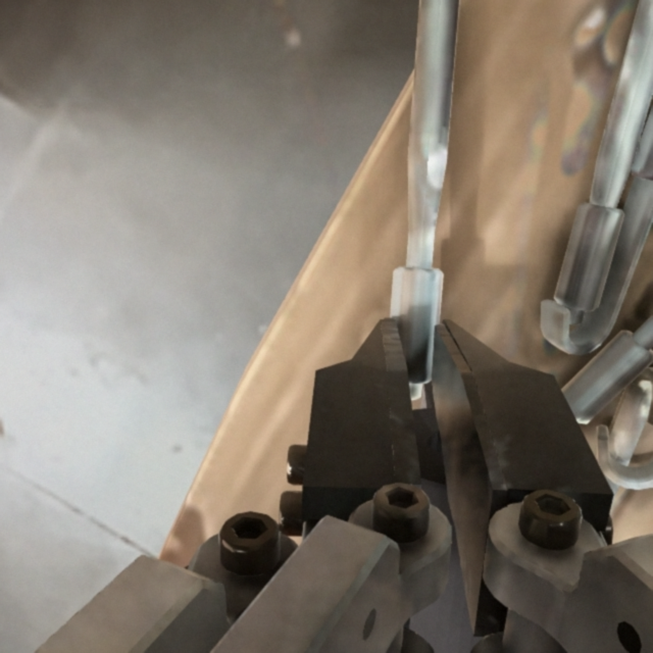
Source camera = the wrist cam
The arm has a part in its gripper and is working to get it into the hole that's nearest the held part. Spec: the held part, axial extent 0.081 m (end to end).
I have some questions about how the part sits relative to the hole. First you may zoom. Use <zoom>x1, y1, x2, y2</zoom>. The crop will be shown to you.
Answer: <zoom>250, 240, 550, 540</zoom>
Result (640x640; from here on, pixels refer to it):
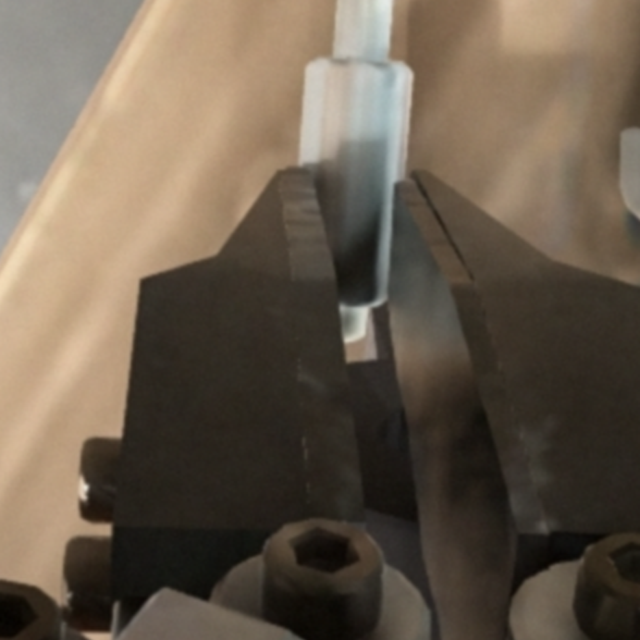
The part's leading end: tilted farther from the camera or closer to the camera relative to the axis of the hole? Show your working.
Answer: If it were straight, the part would be seen about 67° from end-on
It's seen about 76° from end-on
Its tail end leans 76 - 67 = 9° farther from the camera, so its leading end points closer to the camera
Answer: Closer
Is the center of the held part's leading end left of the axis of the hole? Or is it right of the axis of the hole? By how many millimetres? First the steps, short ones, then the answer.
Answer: Leading end at (338, 338), hole at (445, 435)
Gap along the axis ≈ 5.8 mm
Pushed straight in, it lands at (332, 401)
Its miss has a component of 116.3 px left
Scale that way ≈ 12.09 px/mm
Offset = 116.3 / 12.09 = 9.6 mm
Answer: 9.6 mm left
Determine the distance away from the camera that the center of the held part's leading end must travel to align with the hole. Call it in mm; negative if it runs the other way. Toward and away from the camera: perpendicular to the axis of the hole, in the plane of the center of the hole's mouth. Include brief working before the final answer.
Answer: Leading end at (338, 338), hole at (445, 435)
Gap along the axis ≈ 5.8 mm
Pushed straight in, it lands at (332, 401)
Its miss has a component of 19.1 px farther from the camera
Scale that way ≈ 5.17 px/mm
Offset = 19.1 / 5.17 = 3.7 mm
Answer: -3.7
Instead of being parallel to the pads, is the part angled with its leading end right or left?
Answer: Left
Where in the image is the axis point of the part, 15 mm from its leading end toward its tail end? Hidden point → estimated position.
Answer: (352, 162)
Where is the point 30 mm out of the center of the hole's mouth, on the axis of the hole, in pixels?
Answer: (489, 81)
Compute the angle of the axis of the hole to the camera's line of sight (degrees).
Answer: 64
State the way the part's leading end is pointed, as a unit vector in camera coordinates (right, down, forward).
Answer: [-0.06, 0.99, 0.15]
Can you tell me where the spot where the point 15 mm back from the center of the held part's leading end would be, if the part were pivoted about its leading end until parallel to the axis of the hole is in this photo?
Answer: (355, 168)
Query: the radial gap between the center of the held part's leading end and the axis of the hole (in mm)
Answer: 10.3
